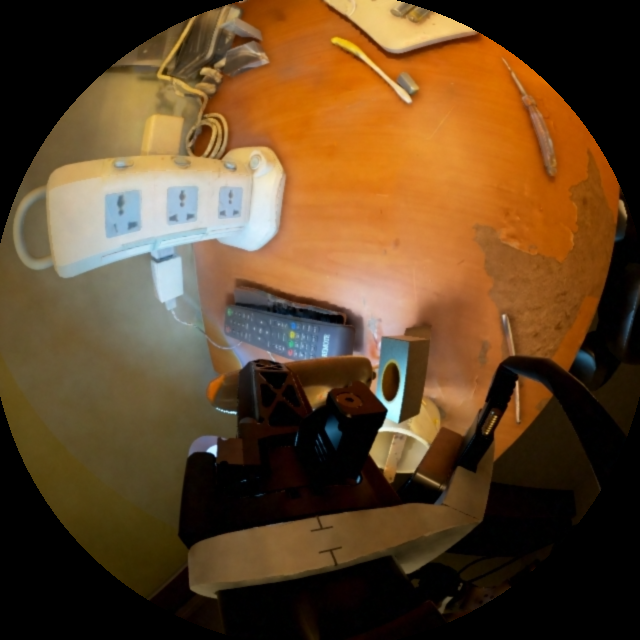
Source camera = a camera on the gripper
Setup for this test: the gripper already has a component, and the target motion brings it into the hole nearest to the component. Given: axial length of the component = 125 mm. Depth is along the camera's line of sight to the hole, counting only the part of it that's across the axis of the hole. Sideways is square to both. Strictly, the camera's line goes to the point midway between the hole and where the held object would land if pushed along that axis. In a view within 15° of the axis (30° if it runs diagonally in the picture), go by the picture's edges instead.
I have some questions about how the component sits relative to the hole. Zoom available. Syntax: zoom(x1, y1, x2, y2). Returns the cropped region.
zoom(120, 180, 440, 500)
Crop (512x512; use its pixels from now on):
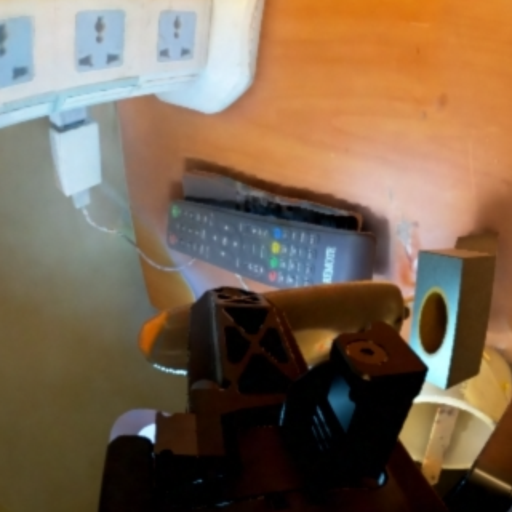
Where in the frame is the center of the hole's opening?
[432, 323]
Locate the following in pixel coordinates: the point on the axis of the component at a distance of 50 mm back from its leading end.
[320, 326]
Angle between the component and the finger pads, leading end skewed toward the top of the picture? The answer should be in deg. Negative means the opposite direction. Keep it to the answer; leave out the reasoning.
1
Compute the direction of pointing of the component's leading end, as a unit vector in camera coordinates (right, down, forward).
[0.86, 0.02, 0.51]
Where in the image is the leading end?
[405, 312]
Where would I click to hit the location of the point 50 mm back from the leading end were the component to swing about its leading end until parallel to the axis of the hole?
[320, 326]
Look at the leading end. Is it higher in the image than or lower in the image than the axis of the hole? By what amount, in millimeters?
Higher, 9.3 mm
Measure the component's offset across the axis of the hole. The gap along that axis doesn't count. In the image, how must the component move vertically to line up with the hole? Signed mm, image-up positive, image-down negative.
-9.3 mm
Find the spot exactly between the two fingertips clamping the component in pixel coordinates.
[225, 325]
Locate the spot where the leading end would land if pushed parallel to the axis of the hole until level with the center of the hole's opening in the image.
[443, 304]
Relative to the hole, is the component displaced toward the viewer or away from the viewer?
Toward the viewer
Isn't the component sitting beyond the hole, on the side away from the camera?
No
